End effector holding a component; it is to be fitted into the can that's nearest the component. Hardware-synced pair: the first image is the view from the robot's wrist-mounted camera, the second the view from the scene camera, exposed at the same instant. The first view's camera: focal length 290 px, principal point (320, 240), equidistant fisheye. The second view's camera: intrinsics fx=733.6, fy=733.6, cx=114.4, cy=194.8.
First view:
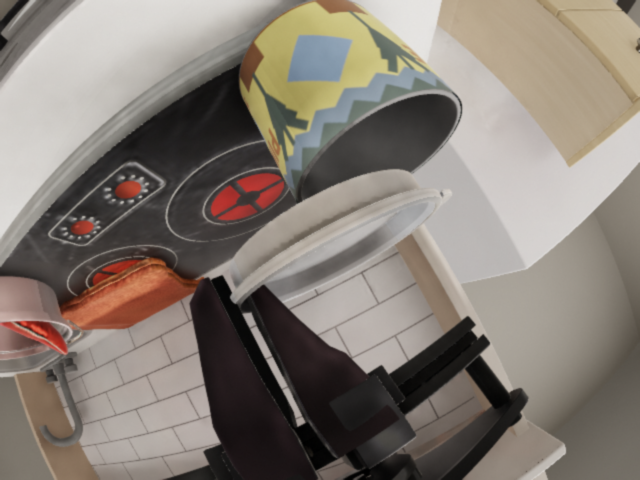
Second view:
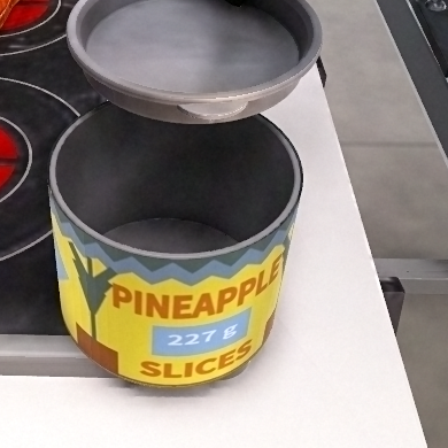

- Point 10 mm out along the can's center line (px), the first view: (401, 185)
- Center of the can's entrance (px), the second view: (173, 164)
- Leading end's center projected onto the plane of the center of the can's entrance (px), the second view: (188, 97)
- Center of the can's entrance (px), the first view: (384, 160)
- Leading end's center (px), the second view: (191, 55)
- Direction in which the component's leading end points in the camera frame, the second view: [0.02, 0.72, 0.69]
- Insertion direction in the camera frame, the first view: [-0.45, -0.86, 0.24]
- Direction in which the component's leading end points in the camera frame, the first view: [-0.46, -0.86, 0.24]
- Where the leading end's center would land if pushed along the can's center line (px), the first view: (304, 194)
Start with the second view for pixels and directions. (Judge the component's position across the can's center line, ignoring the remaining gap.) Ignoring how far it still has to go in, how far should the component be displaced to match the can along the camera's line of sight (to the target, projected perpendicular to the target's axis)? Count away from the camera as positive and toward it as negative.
-28.4 mm
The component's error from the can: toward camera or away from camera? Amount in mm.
Away from camera, 28.4 mm.
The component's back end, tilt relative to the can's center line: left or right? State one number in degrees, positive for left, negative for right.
0.3
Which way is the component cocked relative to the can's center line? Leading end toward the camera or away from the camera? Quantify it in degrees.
Away, 0.3°
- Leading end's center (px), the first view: (325, 232)
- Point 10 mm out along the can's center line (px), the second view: (175, 132)
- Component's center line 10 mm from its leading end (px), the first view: (341, 263)
